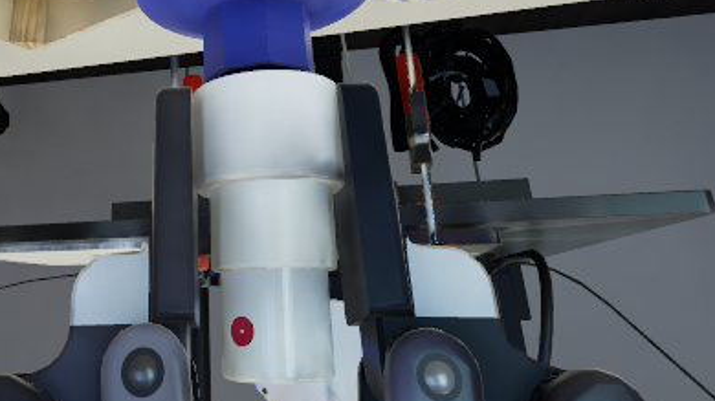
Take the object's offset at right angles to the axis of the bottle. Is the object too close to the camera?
Yes.
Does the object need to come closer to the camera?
No.
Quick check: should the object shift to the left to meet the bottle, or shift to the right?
It should shift to the left.
